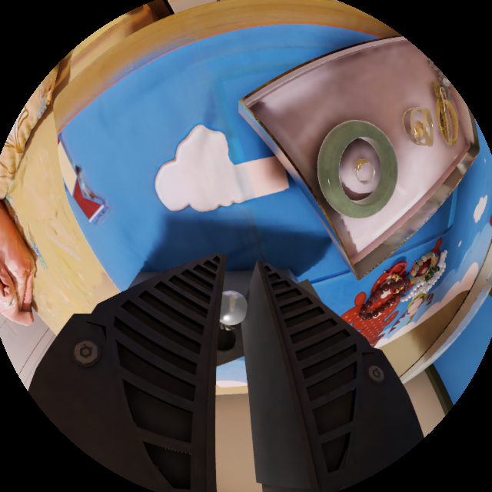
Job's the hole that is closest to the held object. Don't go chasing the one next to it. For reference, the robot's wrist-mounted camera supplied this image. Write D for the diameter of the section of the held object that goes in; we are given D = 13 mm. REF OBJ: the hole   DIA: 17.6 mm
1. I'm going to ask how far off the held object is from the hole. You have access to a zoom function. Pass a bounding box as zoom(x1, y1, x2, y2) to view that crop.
zoom(170, 280, 270, 380)
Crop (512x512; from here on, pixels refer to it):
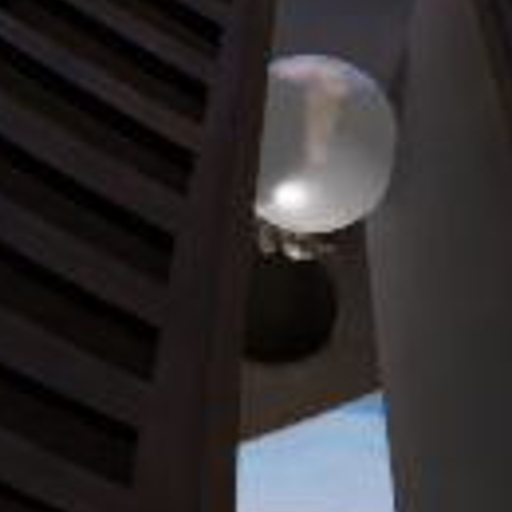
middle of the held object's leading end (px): [287, 248]
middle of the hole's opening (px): [271, 288]
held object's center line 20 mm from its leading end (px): [320, 101]
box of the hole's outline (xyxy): [192, 214, 349, 364]
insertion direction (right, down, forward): [-0.16, 0.62, 0.77]
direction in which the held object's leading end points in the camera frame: [-0.19, 0.84, 0.50]
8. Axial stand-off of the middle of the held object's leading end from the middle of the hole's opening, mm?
Unclear from nearly end-on: probably 15 to 26 mm. A side view would settle it.
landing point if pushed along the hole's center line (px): [275, 291]
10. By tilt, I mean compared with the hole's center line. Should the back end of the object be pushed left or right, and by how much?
Left, 3°
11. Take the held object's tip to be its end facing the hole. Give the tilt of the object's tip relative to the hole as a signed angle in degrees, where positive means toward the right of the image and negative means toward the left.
-3°
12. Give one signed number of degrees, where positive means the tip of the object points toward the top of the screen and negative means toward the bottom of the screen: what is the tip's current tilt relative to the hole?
-20
